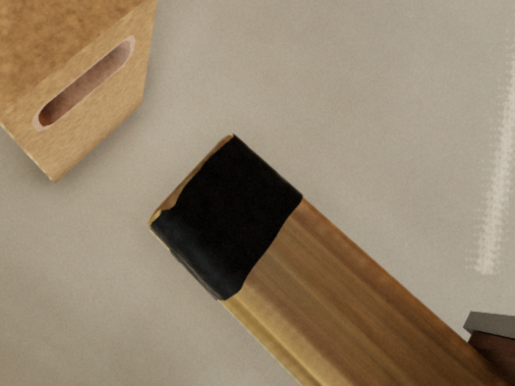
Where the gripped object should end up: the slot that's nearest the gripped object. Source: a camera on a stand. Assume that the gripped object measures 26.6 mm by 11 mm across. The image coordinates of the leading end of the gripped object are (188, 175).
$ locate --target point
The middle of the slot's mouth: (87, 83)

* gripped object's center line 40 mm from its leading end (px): (351, 329)
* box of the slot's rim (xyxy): [38, 41, 130, 126]
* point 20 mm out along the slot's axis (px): (149, 143)
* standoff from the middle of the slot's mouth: 31 mm
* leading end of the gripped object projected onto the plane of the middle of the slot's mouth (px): (86, 75)
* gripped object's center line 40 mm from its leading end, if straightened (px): (348, 330)
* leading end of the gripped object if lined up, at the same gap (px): (185, 178)
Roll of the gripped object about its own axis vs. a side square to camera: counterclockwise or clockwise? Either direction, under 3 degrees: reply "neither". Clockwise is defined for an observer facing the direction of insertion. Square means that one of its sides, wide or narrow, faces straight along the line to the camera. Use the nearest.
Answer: clockwise
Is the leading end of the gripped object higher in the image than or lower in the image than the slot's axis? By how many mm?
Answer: higher, 1 mm
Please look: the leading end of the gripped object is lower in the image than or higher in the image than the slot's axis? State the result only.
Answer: higher
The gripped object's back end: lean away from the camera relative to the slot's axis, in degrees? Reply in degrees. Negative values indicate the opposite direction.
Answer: -1
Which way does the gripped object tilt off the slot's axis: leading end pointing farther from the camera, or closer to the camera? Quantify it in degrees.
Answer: farther, 1 degree
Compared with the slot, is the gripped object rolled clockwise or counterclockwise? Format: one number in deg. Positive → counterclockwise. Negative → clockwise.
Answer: -10
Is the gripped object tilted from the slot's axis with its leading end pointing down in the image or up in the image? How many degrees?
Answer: down, 1 degree
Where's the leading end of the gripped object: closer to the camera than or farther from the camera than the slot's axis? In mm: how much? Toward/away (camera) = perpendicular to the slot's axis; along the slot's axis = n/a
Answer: closer, 4 mm
